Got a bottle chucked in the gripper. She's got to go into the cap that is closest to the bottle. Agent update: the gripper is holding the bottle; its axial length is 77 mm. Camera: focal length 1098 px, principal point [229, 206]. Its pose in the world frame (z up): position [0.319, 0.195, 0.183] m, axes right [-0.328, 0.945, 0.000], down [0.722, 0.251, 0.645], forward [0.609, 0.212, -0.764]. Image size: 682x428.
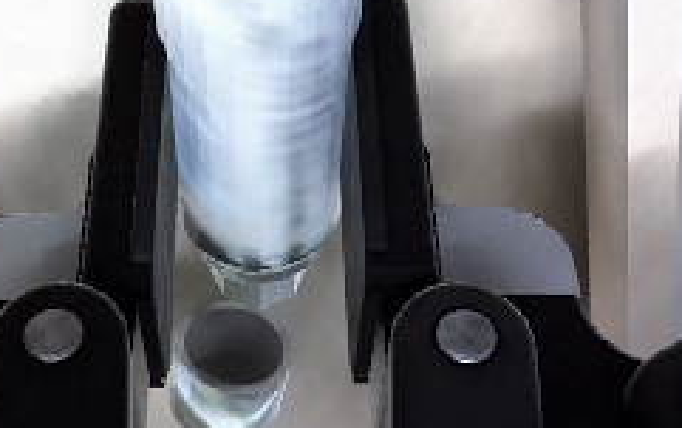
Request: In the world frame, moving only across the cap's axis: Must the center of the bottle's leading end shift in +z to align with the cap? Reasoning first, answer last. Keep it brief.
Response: Move right ≈ -1.1 mm, along [-0.19, 0.97, 0.16]
Move away from the camera ≈ -3.5 mm, along [-0.08, 0.15, -0.99]
z: -1.1 × 0.16 + -3.5 × -0.99 = 3.3 mm
Answer: yes
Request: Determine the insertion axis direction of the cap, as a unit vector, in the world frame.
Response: [0.98, 0.20, -0.05]
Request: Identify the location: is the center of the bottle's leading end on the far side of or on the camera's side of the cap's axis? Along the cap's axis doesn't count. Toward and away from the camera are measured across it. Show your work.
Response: Leading end at [258, 267], cap at [234, 345]
Gap along the axis ≈ 13.4 mm
Pushed straight in, it lands at [244, 329]
Its miss has a component of 17.9 px away from the camera
Scale that way ≈ 5.11 px/mm
Offset = 17.9 / 5.11 = 3.5 mm
Answer: far side
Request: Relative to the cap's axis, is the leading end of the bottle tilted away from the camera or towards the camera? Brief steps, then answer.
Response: Leading end at [258, 267]
30 mm back along its center line: [257, 131]
If it were straight, that would be at [294, 99]
The difference has a component of 32.5 px towards the camera
At about 5.01 px/mm, that's 32.5 / 5.01 = 6.5 mm
Its back end leans asin(6.5 / 30) = 13° that way, so its leading end points away from the camera
Answer: away
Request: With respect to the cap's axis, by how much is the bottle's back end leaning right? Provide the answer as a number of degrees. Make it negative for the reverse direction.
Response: -7
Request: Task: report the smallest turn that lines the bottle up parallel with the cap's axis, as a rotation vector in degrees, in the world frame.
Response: [2, -11, -9]
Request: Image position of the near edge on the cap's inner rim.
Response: [225, 385]
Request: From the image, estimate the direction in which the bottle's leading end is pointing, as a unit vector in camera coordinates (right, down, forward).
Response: [0.02, 0.59, 0.81]
